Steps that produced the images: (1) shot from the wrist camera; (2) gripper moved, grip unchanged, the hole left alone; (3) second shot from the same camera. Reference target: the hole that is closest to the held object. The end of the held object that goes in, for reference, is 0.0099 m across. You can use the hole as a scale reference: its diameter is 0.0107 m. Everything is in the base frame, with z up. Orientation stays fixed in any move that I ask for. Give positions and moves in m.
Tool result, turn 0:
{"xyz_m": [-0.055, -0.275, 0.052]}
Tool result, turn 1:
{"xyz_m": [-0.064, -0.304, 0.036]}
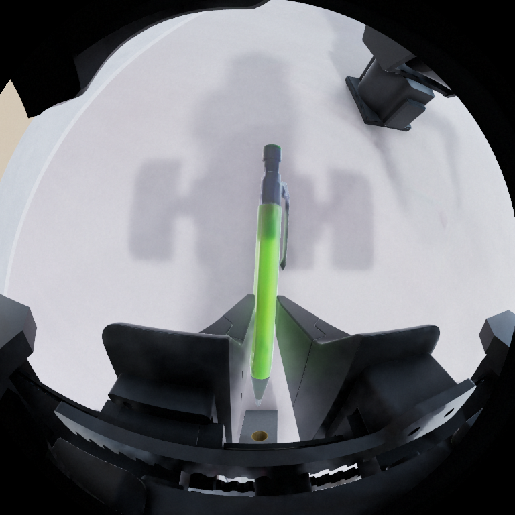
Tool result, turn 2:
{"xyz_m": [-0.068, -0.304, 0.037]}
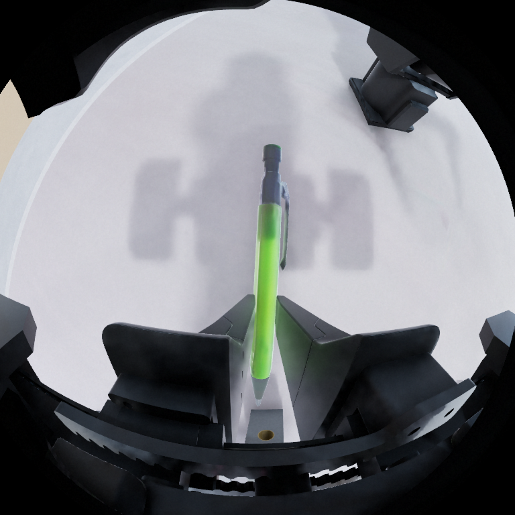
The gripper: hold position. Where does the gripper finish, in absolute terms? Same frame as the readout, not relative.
[-0.068, -0.304, 0.037]
